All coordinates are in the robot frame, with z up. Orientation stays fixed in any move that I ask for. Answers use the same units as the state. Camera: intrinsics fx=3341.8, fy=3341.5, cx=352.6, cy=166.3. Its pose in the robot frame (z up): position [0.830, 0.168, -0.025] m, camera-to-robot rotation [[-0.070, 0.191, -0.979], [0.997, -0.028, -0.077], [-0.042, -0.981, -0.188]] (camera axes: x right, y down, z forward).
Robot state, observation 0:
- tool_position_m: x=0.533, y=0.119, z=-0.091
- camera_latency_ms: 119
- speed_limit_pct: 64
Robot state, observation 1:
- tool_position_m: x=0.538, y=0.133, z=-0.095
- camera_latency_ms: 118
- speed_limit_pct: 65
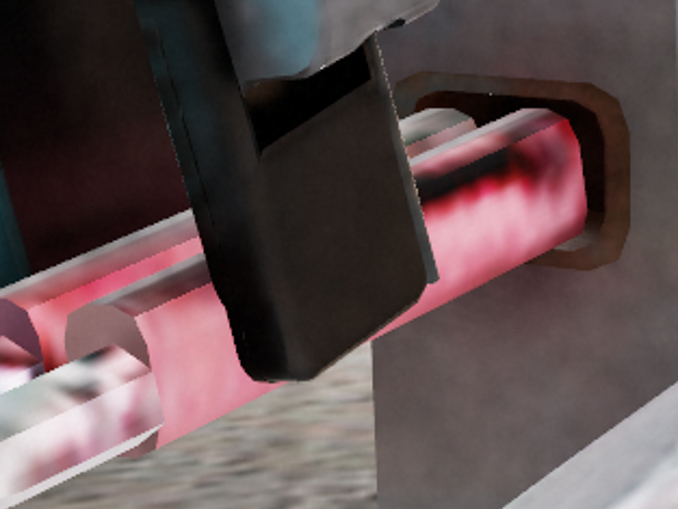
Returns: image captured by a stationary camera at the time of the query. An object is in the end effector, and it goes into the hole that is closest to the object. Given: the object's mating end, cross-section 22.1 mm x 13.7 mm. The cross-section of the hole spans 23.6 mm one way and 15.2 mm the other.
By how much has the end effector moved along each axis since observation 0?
x=0.005, y=0.014, z=-0.004
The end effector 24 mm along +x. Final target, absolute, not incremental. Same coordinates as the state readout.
x=0.562, y=0.133, z=-0.095
